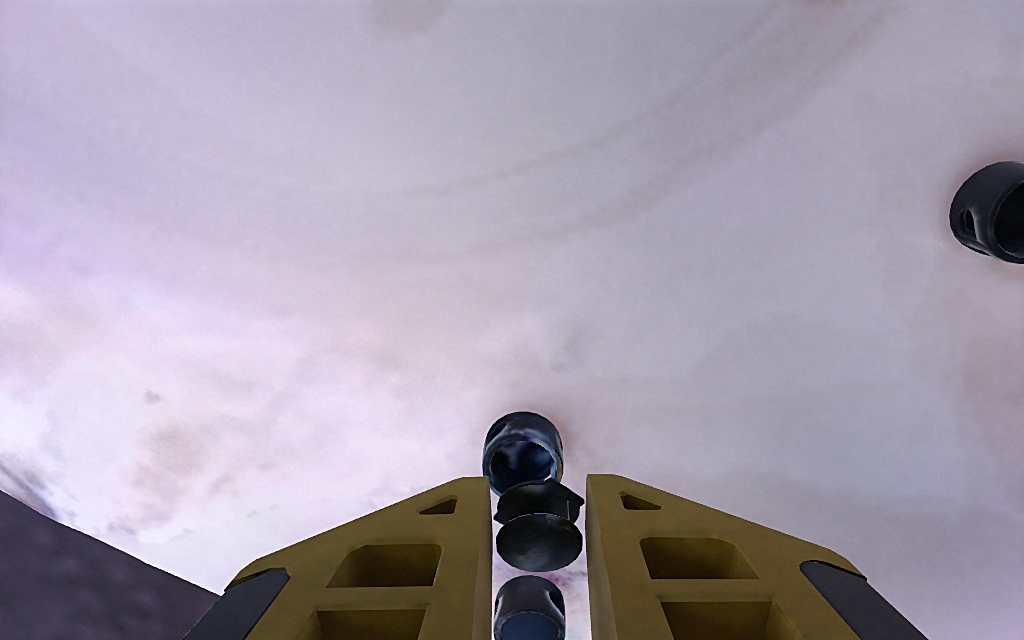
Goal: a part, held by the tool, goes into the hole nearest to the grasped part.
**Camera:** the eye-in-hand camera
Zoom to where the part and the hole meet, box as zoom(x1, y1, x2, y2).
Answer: zoom(430, 320, 700, 590)
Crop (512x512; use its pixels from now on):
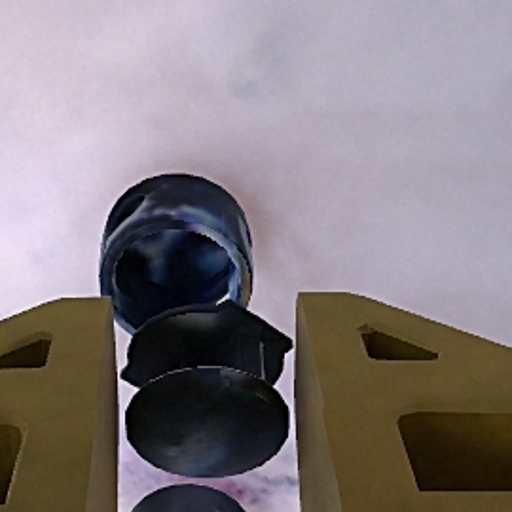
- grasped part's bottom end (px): (205, 353)
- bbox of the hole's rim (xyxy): [112, 231, 239, 339]
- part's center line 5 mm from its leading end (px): (206, 404)
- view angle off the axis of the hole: 34°
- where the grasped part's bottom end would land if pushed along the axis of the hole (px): (203, 216)
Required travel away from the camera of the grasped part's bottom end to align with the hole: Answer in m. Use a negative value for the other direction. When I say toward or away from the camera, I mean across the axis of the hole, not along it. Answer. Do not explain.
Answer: 0.008
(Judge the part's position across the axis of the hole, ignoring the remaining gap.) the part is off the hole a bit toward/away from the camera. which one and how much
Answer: toward, 8 mm
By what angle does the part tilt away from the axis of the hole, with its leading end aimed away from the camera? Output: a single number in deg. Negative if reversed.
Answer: -15
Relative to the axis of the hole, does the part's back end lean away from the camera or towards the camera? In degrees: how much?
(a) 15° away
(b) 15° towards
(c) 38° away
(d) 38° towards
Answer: a
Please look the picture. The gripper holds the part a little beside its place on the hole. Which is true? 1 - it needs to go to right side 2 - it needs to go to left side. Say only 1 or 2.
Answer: 2
